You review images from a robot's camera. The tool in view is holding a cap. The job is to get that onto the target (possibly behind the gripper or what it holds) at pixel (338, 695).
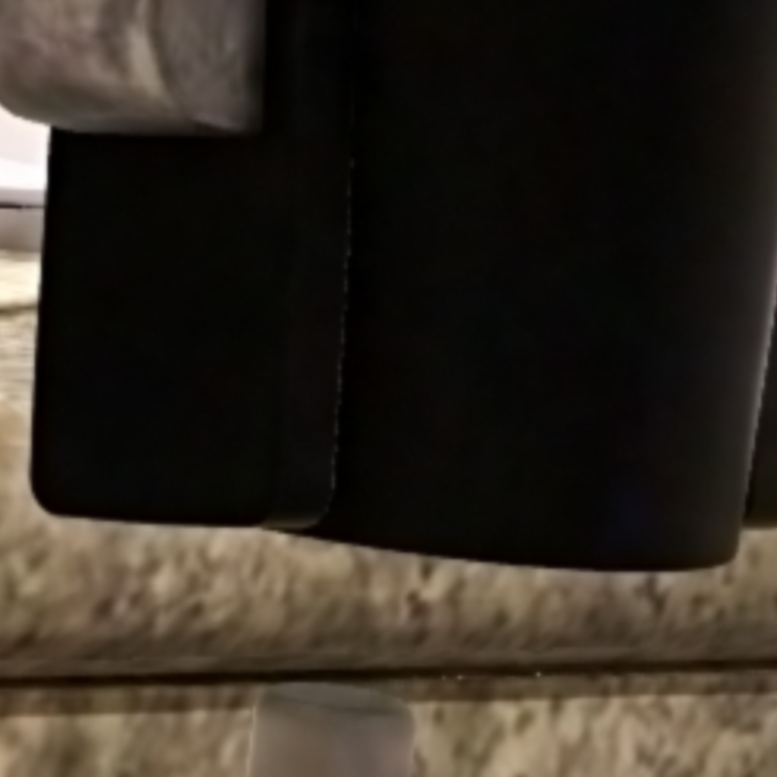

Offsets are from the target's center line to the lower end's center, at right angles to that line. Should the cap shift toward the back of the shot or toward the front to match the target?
Toward the front
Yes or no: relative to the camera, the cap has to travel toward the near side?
Yes
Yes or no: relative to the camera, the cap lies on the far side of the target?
Yes
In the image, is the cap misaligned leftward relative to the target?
No
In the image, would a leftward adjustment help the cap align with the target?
Yes
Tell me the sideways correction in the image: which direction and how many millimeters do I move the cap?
Left, 2 mm
